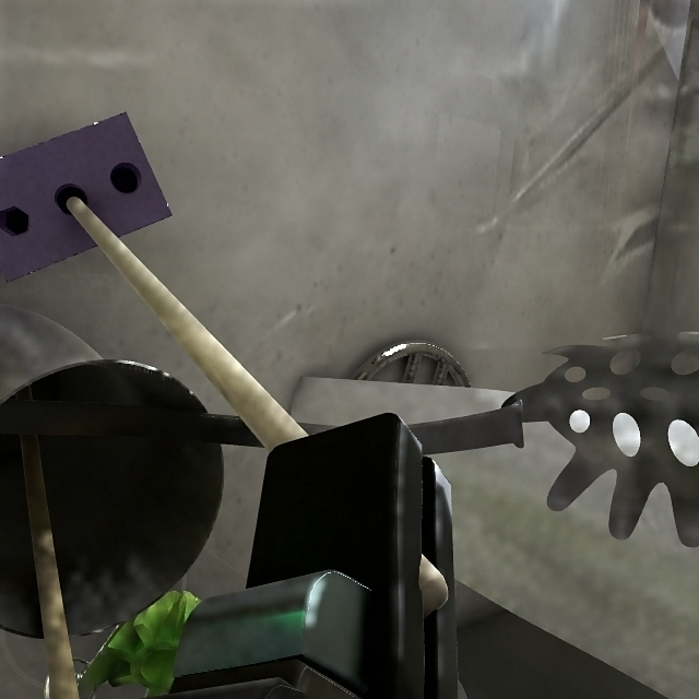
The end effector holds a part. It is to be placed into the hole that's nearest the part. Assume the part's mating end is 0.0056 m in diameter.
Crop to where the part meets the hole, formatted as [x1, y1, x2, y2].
[20, 130, 130, 240]
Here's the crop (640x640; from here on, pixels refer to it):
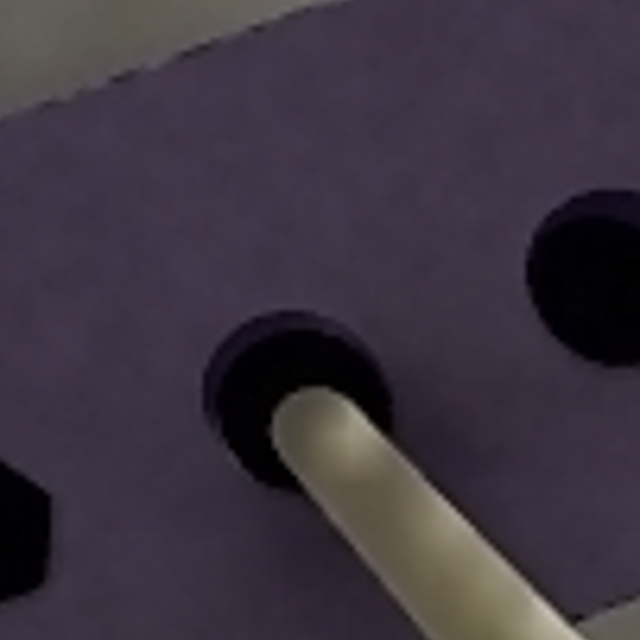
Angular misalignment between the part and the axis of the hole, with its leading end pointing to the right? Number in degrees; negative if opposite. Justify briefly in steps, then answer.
Leading end at (313, 427)
30 mm back along its center line: (415, 541)
If it were straight, that would be at (303, 412)
The difference has a component of 103.7 px to the right
At about 19.07 px/mm, that's 103.7 / 19.07 = 5.4 mm
Its rear end leans asin(5.4 / 30) = 10° that way, so its leading end points to the left
Final answer: -10
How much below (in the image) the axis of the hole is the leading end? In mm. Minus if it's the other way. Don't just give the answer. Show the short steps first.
Leading end at (313, 427), hole at (297, 401)
Gap along the axis ≈ 0.9 mm
Pushed straight in, it lands at (313, 427)
Its miss has a component of 26.0 px toward the bottom of the picture
Scale that way ≈ 16.47 px/mm
Offset = 26.0 / 16.47 = 1.6 mm
Final answer: +1.6
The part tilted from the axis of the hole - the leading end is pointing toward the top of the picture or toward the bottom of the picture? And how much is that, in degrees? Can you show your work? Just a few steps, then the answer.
Leading end at (313, 427)
30 mm back along its center line: (415, 541)
If it were straight, that would be at (303, 412)
The difference has a component of 128.9 px toward the bottom of the picture
At about 18.27 px/mm, that's 128.9 / 18.27 = 7.1 mm
Its rear end leans asin(7.1 / 30) = 14° that way, so its leading end points toward the top of the picture
Final answer: Up, 14 degrees
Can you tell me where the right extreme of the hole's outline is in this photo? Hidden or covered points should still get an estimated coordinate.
(393, 402)
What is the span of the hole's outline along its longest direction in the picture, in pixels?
195 px
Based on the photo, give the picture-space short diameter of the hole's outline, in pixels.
176 px
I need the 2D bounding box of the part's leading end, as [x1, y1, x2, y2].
[266, 383, 359, 470]
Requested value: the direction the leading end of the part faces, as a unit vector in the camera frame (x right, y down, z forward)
[-0.49, -0.37, 0.79]
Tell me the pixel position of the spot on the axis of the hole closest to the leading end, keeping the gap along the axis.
(297, 400)
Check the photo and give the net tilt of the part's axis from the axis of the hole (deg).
17 degrees
